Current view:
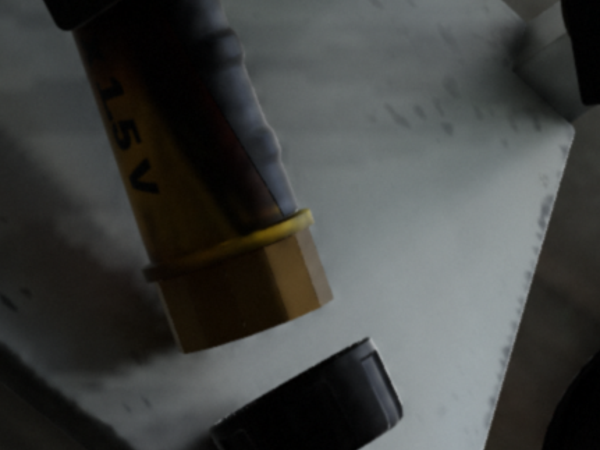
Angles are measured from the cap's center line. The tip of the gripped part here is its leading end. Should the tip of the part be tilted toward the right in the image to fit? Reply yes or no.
yes
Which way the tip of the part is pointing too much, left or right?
It points too much to the left.
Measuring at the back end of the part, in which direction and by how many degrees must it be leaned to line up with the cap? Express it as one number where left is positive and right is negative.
+10.0°
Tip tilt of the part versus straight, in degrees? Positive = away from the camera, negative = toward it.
+5.7°
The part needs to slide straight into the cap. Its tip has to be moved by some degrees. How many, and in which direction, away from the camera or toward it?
5.7 degrees, toward the camera.
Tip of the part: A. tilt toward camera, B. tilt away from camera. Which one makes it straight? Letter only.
A
